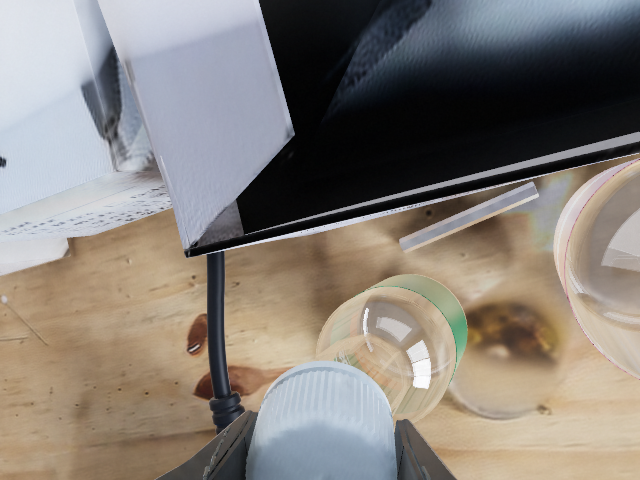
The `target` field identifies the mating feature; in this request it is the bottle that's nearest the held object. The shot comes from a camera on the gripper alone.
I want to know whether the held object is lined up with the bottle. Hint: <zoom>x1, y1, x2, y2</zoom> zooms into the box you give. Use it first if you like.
<zoom>220, 240, 460, 480</zoom>
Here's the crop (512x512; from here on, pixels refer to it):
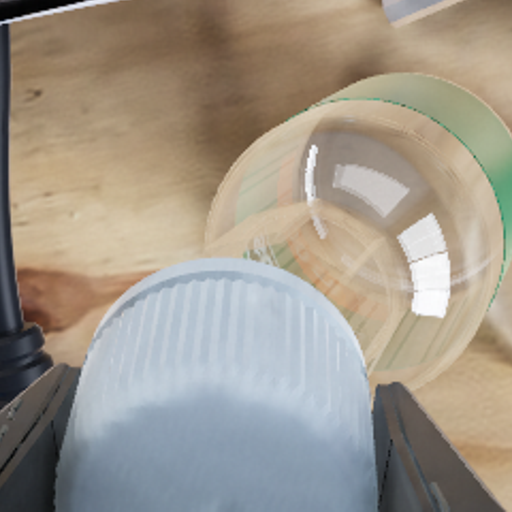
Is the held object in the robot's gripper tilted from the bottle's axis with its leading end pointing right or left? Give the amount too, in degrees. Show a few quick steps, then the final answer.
Leading end at (225, 386)
20 mm back along its center line: (215, 498)
If it were straight, that would be at (161, 457)
The difference has a component of 50.9 px right
At about 9.78 px/mm, that's 50.9 / 9.78 = 5.2 mm
Its rear end leans asin(5.2 / 20) = 15° that way, so its leading end points left
Final answer: Left, 15 degrees
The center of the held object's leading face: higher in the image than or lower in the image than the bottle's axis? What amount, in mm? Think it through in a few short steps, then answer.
Leading end at (225, 386), bottle at (267, 337)
Gap along the axis ≈ 16.6 mm
Pushed straight on, it lands at (266, 340)
Its miss has a component of 3.4 px down in the image
Scale that way ≈ 7.91 px/mm
Offset = 3.4 / 7.91 = 0.4 mm
Final answer: Lower, 0.4 mm
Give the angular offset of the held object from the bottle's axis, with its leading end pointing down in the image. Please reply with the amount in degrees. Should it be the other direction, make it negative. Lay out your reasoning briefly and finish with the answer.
Leading end at (225, 386)
20 mm back along its center line: (215, 498)
If it were straight, that would be at (161, 457)
The difference has a component of 37.8 px down in the image
At about 9.99 px/mm, that's 37.8 / 9.99 = 3.8 mm
Its rear end leans asin(3.8 / 20) = 11° that way, so its leading end points up in the image
Final answer: -11
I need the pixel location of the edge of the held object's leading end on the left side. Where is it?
(84, 390)
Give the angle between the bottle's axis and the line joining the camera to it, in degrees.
24 degrees
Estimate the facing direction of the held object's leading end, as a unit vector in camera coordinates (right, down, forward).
[0.06, -0.26, 0.96]
